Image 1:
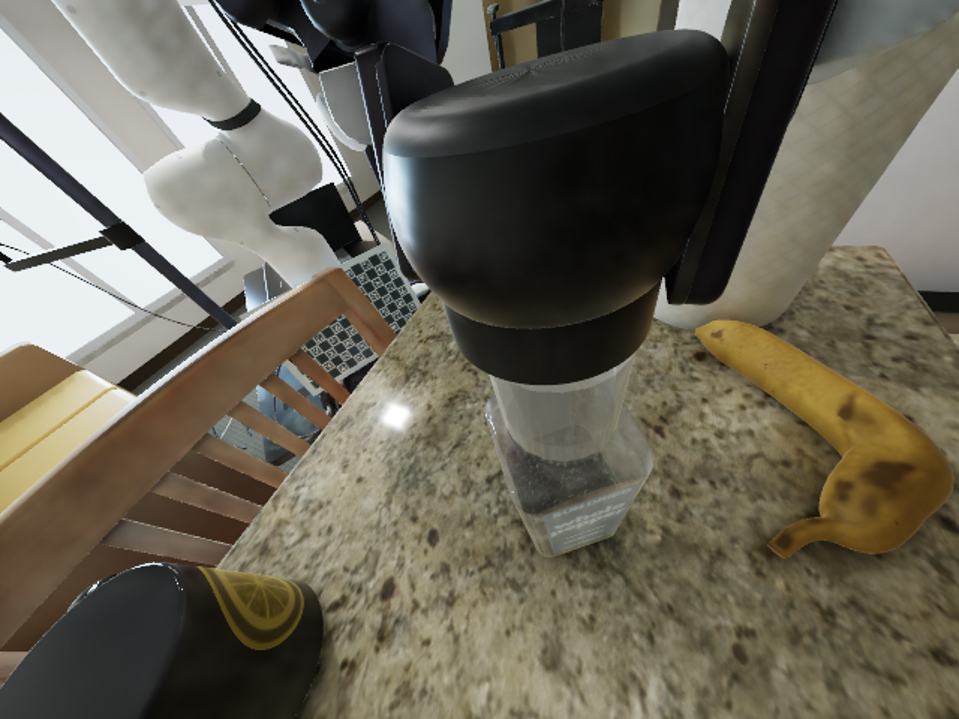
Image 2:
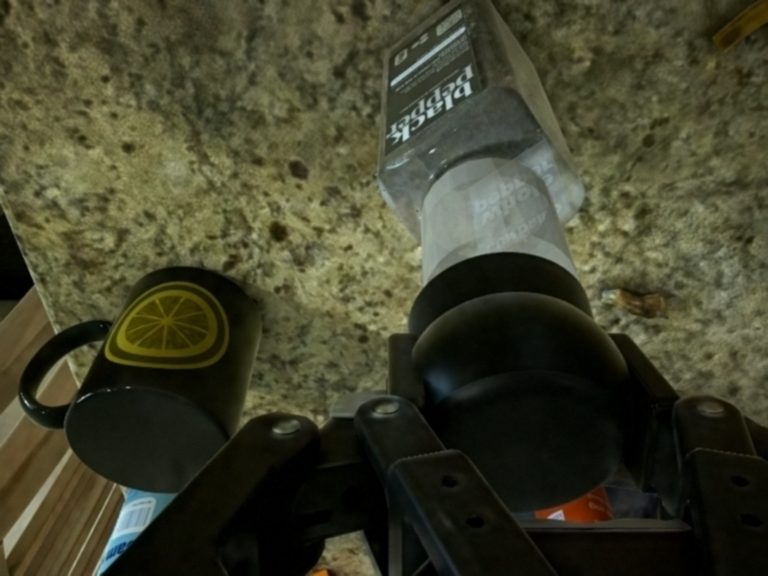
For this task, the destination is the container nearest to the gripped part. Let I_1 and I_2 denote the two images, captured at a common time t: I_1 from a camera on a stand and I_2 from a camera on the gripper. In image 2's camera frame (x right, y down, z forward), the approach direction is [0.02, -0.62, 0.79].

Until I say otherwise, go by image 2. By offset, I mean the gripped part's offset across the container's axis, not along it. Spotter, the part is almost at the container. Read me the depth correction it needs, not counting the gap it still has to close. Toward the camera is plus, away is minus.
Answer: +2 mm

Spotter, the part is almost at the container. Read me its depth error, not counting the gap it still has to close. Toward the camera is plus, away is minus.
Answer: -2 mm
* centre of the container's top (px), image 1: [553, 329]
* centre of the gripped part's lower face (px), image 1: [544, 309]
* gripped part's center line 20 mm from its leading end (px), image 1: [539, 231]
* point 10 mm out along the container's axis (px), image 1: [552, 301]
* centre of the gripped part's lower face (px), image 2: [498, 325]
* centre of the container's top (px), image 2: [500, 297]
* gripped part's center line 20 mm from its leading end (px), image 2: [508, 380]
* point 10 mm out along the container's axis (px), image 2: [505, 321]
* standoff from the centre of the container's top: 9 mm
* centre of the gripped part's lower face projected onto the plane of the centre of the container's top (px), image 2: [494, 303]
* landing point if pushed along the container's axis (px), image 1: [546, 334]

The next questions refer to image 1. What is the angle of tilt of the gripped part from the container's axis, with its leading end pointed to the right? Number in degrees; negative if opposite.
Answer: -1.0

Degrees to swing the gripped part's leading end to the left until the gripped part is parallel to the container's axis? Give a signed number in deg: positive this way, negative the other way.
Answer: -1.0
